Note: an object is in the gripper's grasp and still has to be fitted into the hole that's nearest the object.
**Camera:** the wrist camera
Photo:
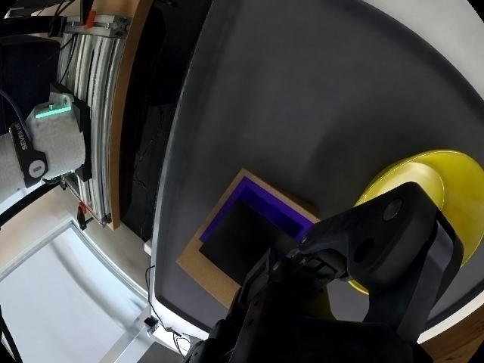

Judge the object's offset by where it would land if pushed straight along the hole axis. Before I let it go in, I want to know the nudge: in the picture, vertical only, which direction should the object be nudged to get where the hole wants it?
Up

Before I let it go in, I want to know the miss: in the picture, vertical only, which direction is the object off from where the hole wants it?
Down

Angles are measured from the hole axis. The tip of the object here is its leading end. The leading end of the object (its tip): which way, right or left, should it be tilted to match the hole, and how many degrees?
Right, 5.5°

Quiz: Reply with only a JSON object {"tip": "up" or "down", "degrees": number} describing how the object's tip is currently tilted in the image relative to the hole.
{"tip": "up", "degrees": 9.9}

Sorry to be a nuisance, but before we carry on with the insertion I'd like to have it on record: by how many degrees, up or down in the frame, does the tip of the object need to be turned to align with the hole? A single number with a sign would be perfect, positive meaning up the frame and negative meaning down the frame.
-9.9°

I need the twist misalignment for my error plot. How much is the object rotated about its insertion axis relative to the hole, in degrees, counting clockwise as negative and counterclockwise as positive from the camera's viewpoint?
-1.8°

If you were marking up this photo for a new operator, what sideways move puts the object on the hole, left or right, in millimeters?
Right, 4.1 mm
